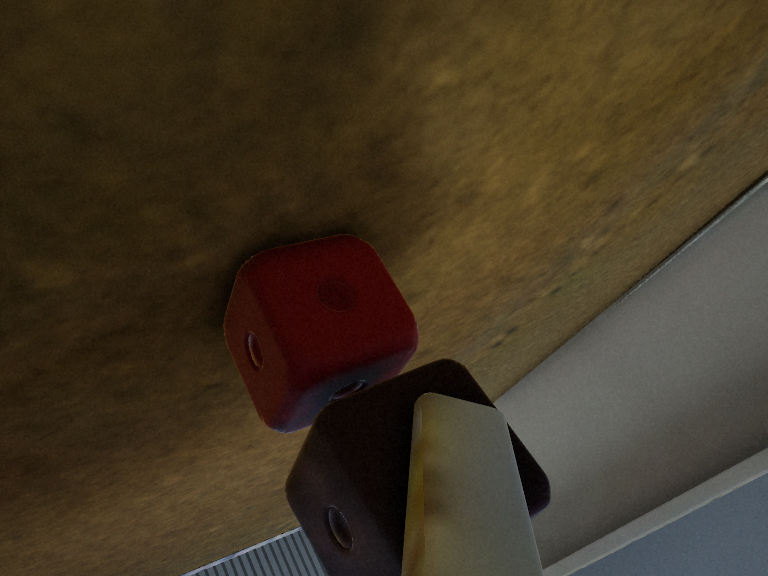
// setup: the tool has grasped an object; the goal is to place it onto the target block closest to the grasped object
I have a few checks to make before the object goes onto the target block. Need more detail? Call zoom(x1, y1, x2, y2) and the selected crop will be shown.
zoom(200, 216, 560, 576)
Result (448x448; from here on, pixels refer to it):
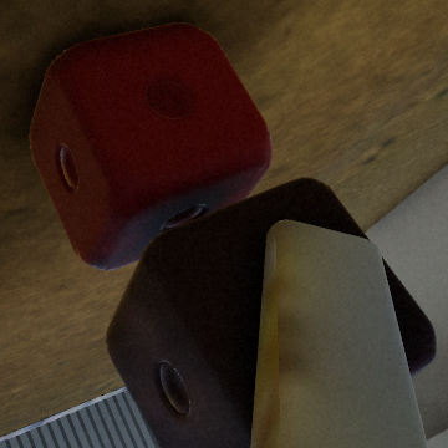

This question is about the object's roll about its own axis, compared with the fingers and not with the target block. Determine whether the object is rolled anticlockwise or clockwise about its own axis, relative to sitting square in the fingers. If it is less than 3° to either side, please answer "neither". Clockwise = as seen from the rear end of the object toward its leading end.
neither

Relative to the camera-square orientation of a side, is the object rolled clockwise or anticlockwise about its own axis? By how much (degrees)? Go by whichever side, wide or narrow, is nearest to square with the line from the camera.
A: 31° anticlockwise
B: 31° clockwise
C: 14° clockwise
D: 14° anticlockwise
B

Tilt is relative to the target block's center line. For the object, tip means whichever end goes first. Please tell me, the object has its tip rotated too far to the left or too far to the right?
Too far to the left.

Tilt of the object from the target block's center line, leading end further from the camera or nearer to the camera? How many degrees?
3° further

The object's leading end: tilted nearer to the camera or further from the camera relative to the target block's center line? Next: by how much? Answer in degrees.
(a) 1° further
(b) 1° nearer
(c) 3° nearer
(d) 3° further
d

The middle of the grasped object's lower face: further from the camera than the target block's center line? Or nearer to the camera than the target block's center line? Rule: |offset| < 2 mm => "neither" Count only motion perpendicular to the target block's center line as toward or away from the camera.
nearer

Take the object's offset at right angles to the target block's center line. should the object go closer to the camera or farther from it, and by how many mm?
farther from the camera, 7.5 mm
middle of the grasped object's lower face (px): (204, 252)
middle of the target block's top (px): (184, 219)
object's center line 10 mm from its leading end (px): (236, 300)
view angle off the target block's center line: 73°
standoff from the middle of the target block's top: 9.2 mm
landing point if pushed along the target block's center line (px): (181, 206)
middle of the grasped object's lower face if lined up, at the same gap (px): (207, 262)
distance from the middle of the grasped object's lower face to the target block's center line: 7.5 mm
